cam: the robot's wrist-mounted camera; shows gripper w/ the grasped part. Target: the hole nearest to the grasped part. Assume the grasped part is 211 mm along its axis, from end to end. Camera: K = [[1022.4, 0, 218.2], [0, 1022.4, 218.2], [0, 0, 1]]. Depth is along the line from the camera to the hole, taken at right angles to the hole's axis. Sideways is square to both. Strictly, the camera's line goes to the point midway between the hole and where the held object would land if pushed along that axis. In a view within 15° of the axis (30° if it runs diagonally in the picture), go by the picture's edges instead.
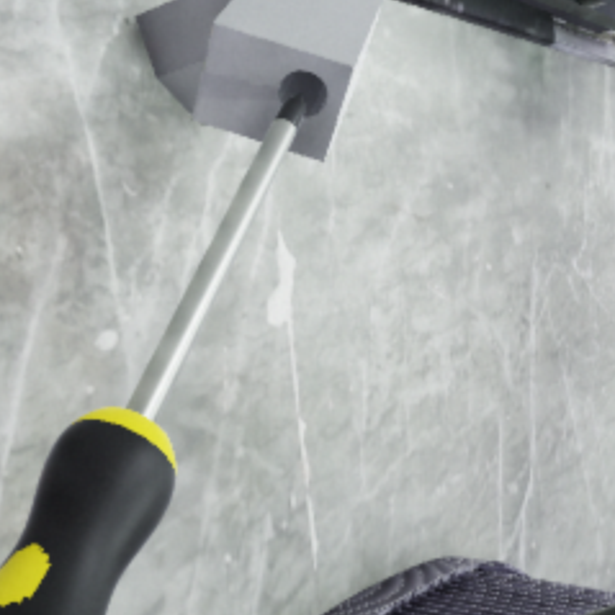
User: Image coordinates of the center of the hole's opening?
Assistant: (303, 94)

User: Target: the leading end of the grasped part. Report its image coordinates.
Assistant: (300, 94)

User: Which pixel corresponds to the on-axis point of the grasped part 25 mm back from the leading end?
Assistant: (268, 159)

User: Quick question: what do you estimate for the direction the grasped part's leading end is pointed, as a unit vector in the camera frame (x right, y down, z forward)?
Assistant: [0.33, -0.65, 0.68]

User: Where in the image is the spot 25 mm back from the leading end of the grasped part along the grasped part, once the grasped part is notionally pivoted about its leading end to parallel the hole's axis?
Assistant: (278, 136)

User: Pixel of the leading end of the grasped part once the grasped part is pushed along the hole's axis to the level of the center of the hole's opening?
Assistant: (301, 93)

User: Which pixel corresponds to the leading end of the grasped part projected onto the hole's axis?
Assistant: (302, 95)

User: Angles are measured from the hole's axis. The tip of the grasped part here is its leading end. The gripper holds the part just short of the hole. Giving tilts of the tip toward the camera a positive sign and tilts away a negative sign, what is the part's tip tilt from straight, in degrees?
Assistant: +15°

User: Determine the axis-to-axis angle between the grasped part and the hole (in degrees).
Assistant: 15
